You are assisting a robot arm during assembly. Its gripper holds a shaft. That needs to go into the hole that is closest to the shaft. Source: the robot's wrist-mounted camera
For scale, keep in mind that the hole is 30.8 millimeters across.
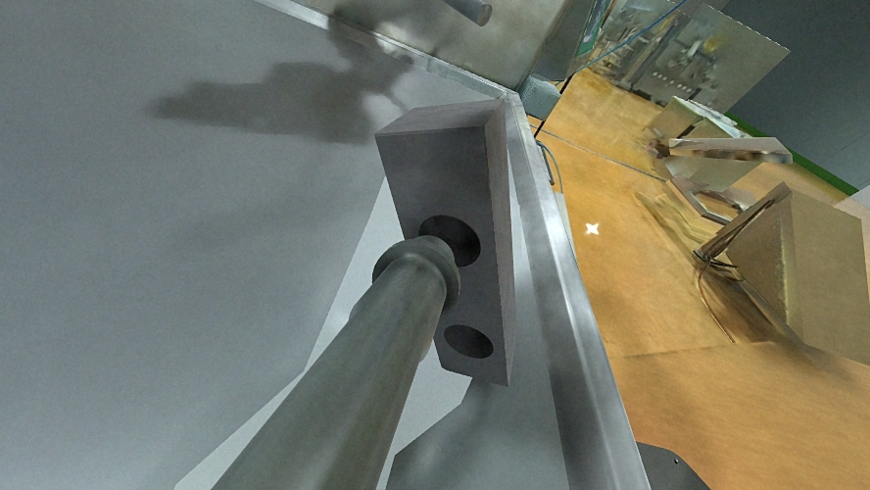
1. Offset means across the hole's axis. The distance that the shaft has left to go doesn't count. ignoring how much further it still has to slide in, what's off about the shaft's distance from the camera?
it's too close
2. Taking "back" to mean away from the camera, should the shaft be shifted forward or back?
back
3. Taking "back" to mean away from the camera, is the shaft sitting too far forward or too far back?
too far forward
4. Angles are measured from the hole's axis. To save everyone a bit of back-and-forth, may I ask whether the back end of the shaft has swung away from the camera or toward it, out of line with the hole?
Toward
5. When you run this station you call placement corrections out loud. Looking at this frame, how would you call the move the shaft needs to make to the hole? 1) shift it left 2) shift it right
2
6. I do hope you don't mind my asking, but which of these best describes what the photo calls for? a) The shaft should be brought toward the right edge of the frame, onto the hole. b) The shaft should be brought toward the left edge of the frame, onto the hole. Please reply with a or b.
a
